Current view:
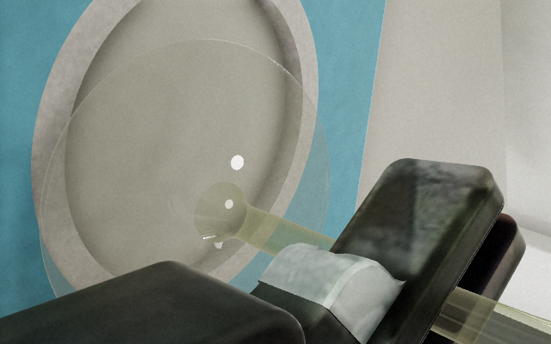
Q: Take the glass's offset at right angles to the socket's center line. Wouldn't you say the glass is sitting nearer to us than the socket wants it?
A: Yes
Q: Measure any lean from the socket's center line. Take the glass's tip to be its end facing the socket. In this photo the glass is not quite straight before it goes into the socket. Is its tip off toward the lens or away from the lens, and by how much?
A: Away from the lens, 15°
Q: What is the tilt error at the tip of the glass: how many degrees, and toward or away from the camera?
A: 15° away from the camera
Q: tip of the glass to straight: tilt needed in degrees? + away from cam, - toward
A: -15°
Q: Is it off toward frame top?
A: No
